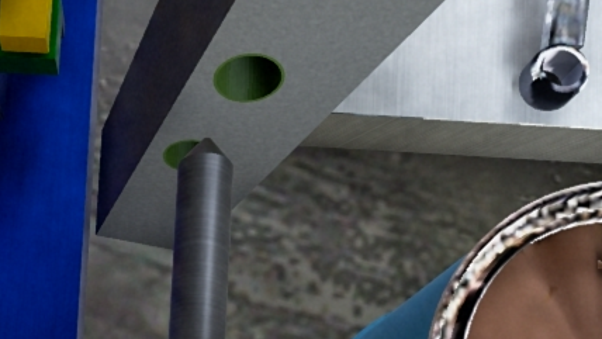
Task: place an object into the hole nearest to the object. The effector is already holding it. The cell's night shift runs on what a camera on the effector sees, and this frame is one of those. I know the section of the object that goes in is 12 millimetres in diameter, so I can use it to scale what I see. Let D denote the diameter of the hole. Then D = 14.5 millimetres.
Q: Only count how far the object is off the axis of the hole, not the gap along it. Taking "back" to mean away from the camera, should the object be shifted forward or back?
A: back

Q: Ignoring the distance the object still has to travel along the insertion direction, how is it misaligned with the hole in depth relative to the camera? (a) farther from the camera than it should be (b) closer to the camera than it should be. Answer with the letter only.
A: b

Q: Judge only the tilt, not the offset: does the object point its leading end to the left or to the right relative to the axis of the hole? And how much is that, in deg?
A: 0 degrees

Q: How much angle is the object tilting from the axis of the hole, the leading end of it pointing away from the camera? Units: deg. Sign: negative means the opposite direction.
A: -1

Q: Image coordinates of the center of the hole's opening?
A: (248, 79)

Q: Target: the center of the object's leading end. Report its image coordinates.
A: (207, 140)

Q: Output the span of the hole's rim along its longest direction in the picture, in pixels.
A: 66 px

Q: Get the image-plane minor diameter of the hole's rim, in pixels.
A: 44 px

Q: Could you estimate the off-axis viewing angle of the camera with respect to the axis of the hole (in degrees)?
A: 53 degrees

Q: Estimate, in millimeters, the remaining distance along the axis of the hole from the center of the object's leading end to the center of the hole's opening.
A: 17.1 mm

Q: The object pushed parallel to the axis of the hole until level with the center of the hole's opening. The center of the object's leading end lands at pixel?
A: (210, 67)
